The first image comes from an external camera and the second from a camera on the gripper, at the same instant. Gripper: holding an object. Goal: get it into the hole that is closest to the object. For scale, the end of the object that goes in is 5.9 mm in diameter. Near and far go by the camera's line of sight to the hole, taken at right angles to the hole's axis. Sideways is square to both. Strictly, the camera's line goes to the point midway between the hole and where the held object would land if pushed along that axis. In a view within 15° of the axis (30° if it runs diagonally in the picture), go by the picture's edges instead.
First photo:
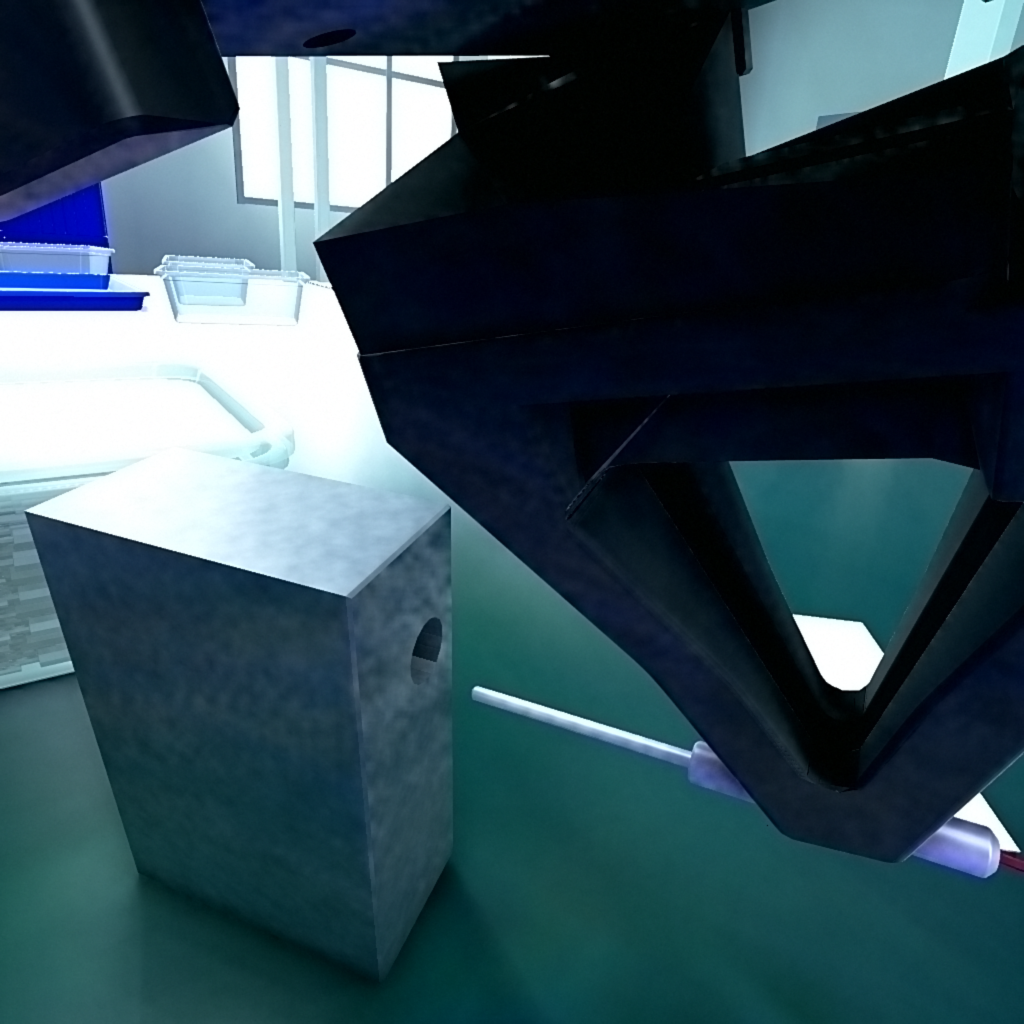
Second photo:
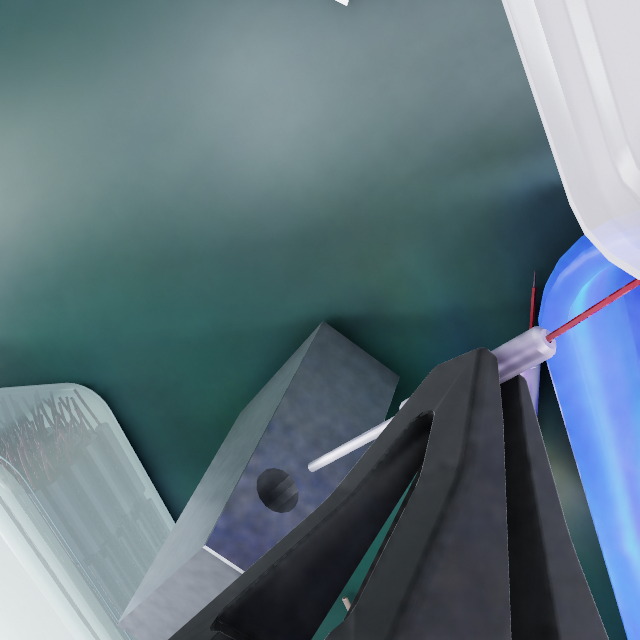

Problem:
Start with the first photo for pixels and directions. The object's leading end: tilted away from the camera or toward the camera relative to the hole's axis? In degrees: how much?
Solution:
Away, 8°
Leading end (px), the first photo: (473, 692)
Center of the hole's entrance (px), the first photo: (427, 650)
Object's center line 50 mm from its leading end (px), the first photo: (793, 793)
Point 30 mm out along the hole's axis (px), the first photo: (597, 698)
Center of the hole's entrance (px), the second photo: (277, 490)
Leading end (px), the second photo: (310, 467)
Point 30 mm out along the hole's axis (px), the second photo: (342, 433)
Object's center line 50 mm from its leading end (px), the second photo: (455, 388)
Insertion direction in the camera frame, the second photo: [-0.51, 0.57, 0.64]
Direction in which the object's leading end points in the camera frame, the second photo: [-0.57, 0.45, 0.69]
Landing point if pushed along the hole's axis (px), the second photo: (291, 484)
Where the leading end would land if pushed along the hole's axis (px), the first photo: (420, 676)

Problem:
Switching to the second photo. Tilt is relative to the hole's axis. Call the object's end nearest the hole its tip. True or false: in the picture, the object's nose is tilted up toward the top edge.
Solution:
True
